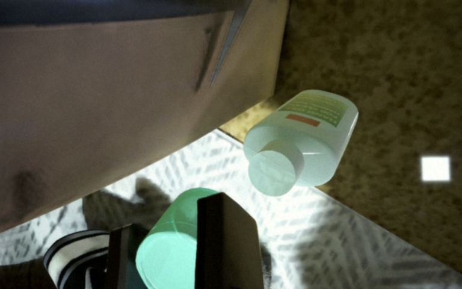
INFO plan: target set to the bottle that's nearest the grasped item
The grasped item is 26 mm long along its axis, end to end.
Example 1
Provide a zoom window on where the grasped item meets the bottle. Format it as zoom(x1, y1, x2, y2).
zoom(70, 29, 330, 289)
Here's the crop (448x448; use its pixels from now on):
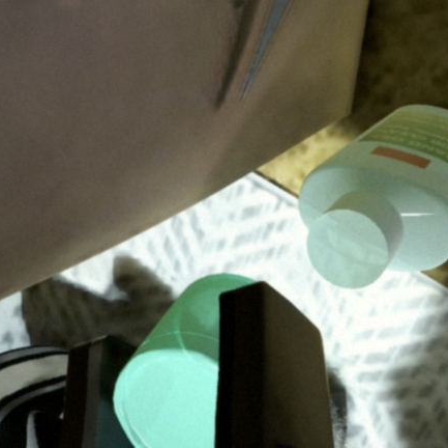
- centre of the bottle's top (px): (346, 249)
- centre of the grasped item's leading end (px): (232, 329)
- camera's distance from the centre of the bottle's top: 14.7 cm
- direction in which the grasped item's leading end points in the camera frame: [0.22, -0.33, 0.92]
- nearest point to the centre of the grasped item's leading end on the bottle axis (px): (295, 310)
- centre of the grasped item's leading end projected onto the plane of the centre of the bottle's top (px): (291, 267)
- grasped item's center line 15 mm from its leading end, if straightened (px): (191, 371)
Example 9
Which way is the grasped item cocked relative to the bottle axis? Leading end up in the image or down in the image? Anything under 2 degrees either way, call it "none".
none
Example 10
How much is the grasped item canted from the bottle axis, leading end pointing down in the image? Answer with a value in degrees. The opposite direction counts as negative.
-1
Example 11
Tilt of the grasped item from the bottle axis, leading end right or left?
left
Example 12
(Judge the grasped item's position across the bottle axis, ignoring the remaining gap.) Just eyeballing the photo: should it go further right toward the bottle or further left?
It should go further right.
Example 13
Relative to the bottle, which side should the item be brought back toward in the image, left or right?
Right
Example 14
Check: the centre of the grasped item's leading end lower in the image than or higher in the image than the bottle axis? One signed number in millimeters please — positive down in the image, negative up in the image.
6.1
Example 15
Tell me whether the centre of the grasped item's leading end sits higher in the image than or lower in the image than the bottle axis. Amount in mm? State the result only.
6.1 mm lower
